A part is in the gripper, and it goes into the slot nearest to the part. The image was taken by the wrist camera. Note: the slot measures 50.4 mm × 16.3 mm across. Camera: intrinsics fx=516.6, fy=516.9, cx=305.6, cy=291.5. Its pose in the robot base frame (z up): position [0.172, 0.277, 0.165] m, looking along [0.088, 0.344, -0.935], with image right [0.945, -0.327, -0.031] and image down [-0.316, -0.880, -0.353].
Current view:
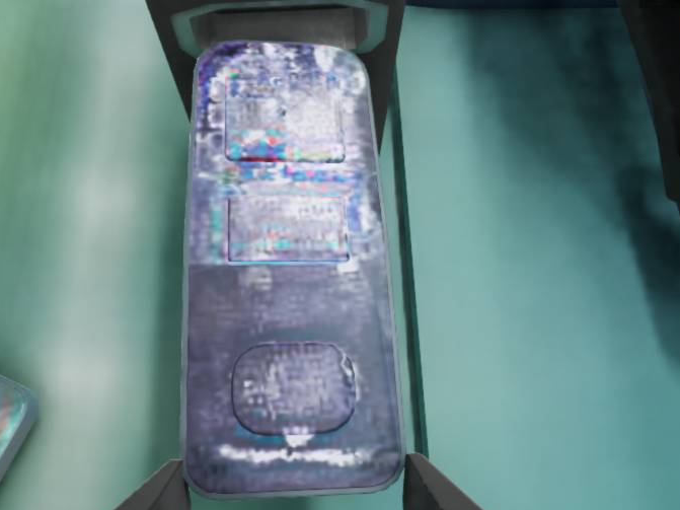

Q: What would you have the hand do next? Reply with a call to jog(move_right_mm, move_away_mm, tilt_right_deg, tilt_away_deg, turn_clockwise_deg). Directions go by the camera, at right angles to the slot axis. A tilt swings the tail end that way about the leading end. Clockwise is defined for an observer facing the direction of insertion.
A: jog(-0.1, 0.6, -1, -1, -7)
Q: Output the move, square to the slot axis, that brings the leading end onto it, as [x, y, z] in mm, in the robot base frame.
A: [-0.1, 0.0, -0.6]
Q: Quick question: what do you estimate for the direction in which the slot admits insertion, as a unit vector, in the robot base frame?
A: [0.30, 0.95, 0.00]
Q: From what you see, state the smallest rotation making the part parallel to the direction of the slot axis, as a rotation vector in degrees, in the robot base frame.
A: [-1, 0, -1]
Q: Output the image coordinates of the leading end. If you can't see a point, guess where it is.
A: (281, 52)
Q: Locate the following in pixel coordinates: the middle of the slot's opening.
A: (280, 30)
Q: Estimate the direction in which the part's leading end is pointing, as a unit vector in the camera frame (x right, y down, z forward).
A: [-0.04, -0.94, 0.33]
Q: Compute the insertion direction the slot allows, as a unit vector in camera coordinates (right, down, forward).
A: [-0.03, -0.93, 0.35]
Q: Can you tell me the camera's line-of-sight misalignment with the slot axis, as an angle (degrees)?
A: 42
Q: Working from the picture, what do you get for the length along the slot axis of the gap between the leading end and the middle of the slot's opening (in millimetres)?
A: 8.7
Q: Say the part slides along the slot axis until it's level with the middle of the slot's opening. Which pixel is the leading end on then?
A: (280, 29)
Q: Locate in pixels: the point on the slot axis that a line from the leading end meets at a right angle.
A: (280, 54)
